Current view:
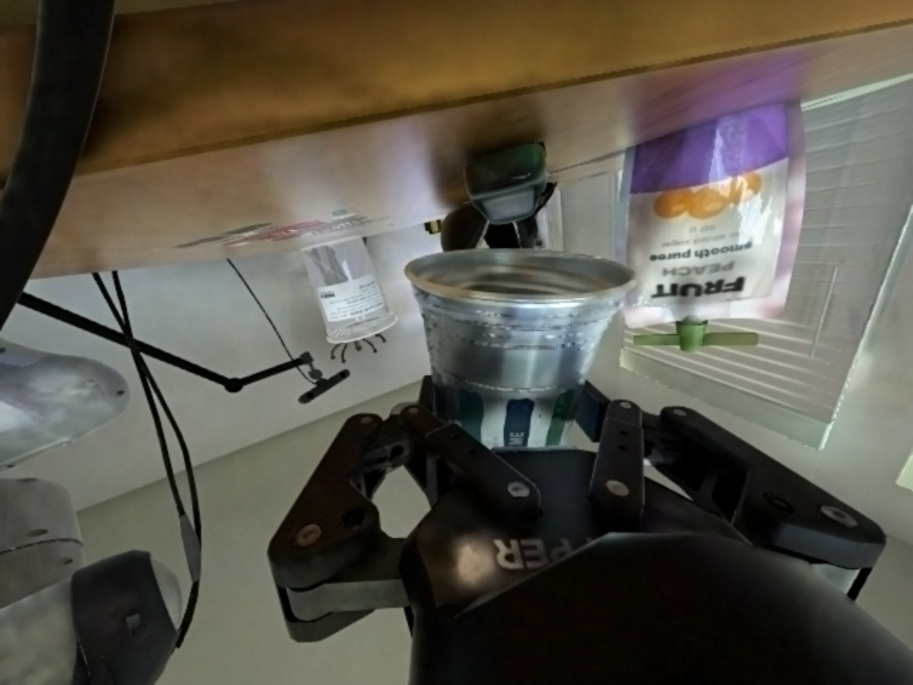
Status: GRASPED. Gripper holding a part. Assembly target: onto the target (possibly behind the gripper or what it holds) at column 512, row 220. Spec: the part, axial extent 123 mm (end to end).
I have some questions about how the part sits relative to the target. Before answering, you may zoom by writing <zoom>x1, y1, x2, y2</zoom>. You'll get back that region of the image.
<zoom>320, 80, 680, 440</zoom>
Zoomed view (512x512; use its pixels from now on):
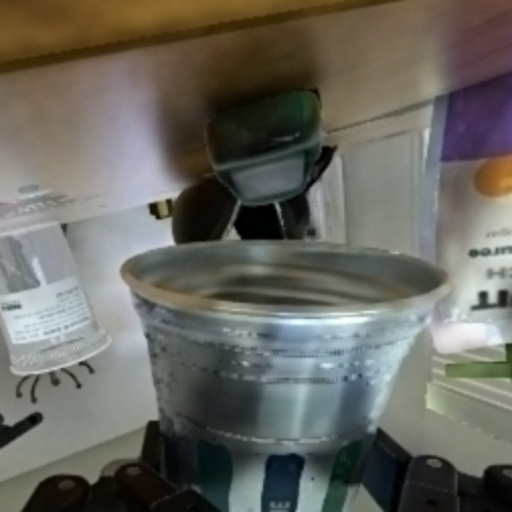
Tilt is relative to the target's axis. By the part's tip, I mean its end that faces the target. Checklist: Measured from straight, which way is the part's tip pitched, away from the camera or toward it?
The tip is pitched 2° toward the camera.
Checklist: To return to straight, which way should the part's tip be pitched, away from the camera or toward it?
The tip should be pitched 2° away from the camera.
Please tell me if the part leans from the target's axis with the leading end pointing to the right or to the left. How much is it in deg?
13° right
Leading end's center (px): [275, 261]
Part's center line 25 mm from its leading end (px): [268, 336]
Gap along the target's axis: 17.3 mm
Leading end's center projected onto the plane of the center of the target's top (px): [267, 201]
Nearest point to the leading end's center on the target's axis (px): [281, 261]
